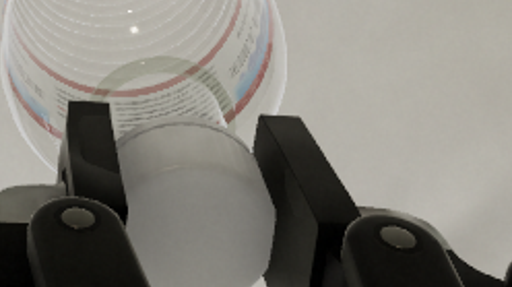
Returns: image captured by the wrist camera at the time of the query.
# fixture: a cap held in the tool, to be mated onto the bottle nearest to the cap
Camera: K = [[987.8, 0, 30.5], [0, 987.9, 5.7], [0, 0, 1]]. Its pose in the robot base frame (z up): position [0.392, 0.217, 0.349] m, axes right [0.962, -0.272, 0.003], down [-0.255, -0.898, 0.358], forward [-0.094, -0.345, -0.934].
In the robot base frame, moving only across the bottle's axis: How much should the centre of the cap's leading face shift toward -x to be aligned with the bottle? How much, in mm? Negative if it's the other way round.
+0.2
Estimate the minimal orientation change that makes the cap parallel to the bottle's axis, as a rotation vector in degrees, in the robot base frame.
[1, 0, 0]
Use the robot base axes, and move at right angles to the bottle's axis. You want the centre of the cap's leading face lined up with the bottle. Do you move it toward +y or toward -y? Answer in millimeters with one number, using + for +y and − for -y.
-1.8
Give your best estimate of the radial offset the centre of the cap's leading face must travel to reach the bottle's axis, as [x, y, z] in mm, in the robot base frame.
[-0.2, -1.8, 0.0]
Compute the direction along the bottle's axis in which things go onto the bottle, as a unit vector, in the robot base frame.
[0.00, 0.00, -1.00]
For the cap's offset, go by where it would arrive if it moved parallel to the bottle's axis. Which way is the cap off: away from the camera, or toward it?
toward
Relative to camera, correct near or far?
Far
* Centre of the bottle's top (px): [159, 129]
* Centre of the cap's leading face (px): [176, 191]
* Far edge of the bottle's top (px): [176, 194]
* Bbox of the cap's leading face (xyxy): [92, 116, 261, 262]
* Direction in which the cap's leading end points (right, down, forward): [-0.01, -0.34, 0.94]
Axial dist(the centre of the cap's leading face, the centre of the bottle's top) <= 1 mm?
No
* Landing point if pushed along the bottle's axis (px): [157, 121]
